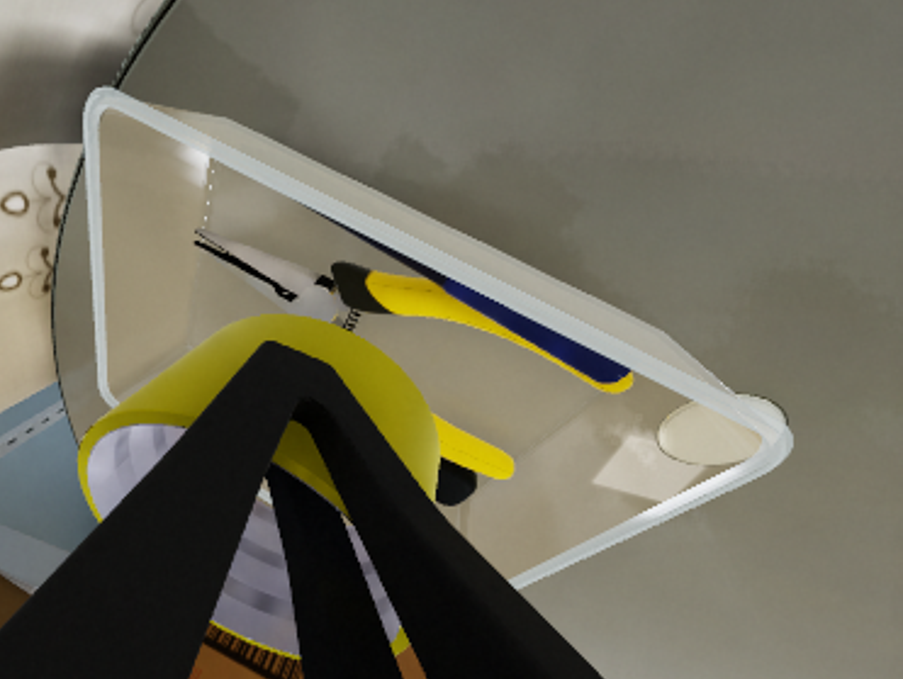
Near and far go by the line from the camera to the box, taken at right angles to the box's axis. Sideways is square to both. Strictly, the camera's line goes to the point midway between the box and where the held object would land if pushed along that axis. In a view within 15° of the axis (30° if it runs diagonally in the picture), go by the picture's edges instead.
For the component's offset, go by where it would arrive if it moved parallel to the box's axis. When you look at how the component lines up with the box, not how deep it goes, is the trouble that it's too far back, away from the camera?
Yes
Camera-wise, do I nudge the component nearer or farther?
nearer
